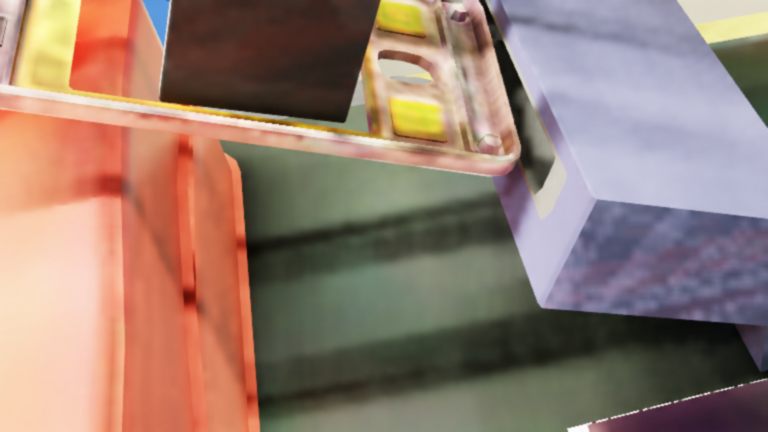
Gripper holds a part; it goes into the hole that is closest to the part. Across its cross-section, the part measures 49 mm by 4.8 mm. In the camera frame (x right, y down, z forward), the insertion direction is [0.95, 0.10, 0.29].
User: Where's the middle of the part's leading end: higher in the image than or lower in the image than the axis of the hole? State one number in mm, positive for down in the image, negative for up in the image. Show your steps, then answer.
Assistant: Leading end at [496, 80], hole at [507, 88]
Gap along the axis ≈ 1.4 mm
Pushed straight in, it lands at [504, 82]
Its miss has a component of 5.5 px up in the image
Scale that way ≈ 5.49 px/mm
Offset = 5.5 / 5.49 = 1.0 mm
Final answer: -1.0

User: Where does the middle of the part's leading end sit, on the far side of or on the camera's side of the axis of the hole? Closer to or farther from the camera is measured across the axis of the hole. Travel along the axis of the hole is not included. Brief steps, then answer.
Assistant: Leading end at [496, 80], hole at [507, 88]
Gap along the axis ≈ 1.4 mm
Pushed straight in, it lands at [504, 82]
Its miss has a component of 3.9 px away from the camera
Scale that way ≈ 2.08 px/mm
Offset = 3.9 / 2.08 = 1.9 mm
Final answer: Far side

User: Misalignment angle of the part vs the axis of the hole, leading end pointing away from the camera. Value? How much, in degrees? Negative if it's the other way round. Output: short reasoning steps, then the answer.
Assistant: Leading end at [496, 80]
50 mm back along its center line: [226, 36]
If it were straight, that would be at [226, 41]
The difference has a component of 0.6 px away from the camera
At about 0.76 px/mm, that's 0.6 / 0.76 = 0.8 mm
Its rear end leans asin(0.8 / 50) = 1° that way, so its leading end points towards the camera
Final answer: -1

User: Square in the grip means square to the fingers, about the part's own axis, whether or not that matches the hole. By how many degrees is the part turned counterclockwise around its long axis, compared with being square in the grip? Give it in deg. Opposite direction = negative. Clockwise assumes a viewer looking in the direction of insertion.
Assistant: -6

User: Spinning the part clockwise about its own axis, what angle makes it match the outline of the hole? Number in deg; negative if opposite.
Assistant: -7

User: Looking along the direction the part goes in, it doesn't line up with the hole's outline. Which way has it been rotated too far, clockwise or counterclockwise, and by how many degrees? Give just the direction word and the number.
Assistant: clockwise 7
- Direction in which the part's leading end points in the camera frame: [0.95, 0.12, 0.28]
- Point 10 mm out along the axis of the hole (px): [456, 80]
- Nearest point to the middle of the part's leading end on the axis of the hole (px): [499, 87]
